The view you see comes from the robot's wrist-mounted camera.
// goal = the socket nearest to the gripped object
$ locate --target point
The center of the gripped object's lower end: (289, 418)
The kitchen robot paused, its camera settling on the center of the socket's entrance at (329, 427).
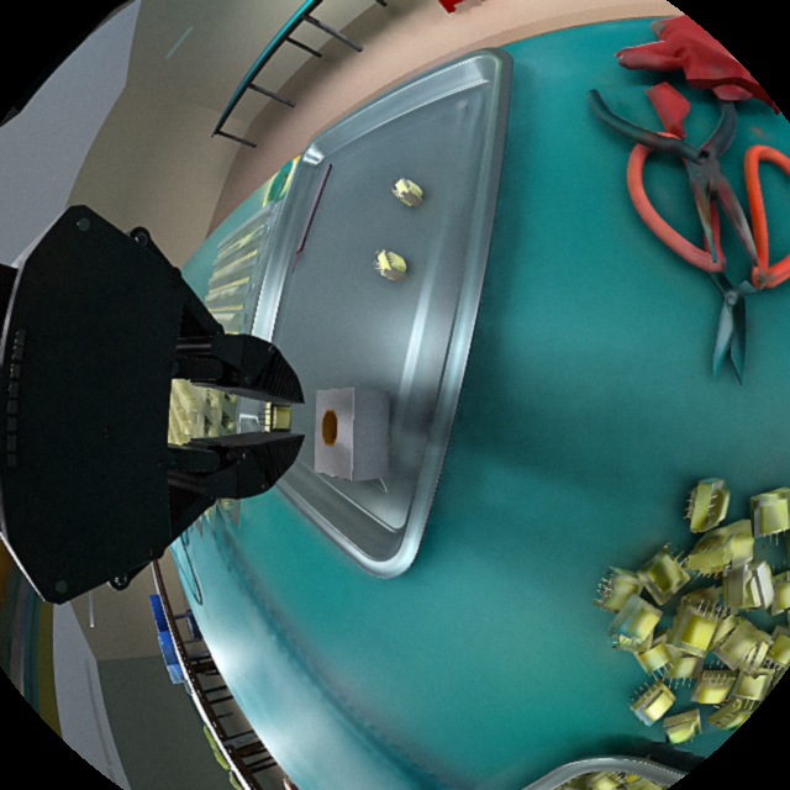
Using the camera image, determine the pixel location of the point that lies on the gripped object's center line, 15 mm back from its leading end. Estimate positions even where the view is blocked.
(266, 416)
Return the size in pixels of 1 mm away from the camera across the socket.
0.9
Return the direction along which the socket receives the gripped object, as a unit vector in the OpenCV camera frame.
[0.70, 0.07, 0.71]
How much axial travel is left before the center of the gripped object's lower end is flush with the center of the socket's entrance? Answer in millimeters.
20.1 mm
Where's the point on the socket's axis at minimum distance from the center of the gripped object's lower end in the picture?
(300, 427)
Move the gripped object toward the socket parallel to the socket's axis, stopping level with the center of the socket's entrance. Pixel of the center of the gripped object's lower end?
(316, 419)
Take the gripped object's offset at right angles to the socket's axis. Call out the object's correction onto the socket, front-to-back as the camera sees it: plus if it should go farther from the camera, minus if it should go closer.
-14.6 mm
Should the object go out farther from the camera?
No
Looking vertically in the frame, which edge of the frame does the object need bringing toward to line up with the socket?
The bottom edge
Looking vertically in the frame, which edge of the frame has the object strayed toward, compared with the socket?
The top edge
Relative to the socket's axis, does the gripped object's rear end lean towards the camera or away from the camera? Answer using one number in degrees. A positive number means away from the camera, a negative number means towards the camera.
-1
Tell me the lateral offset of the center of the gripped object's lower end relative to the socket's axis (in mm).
15.4 mm
